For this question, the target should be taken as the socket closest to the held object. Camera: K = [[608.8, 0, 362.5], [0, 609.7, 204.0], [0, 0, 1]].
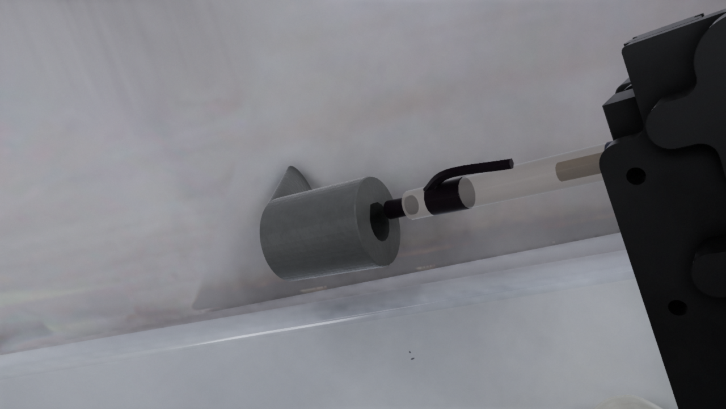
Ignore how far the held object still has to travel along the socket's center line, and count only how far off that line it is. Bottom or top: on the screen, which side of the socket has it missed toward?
top

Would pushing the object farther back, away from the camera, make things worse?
Yes

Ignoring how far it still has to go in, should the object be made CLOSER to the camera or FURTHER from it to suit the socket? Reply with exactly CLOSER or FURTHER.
CLOSER

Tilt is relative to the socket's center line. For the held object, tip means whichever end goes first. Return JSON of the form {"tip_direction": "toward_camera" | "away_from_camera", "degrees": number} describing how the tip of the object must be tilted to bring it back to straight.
{"tip_direction": "toward_camera", "degrees": 11}
